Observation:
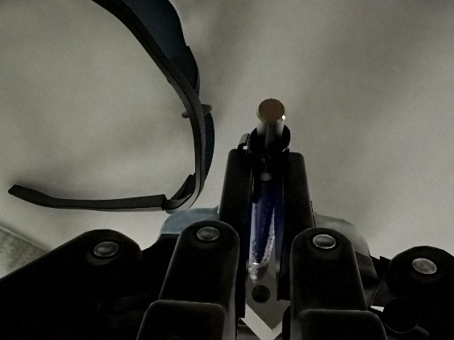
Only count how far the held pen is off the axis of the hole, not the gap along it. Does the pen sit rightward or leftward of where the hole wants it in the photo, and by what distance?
Leftward, 4 mm
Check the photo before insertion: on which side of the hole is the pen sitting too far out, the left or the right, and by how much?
The left, 4 mm
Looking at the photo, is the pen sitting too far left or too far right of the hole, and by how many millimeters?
Too far left, 4 mm
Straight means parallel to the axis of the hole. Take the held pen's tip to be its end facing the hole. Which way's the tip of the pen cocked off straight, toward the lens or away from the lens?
Away
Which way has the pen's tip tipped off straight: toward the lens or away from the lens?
Away from the lens, by 5°.
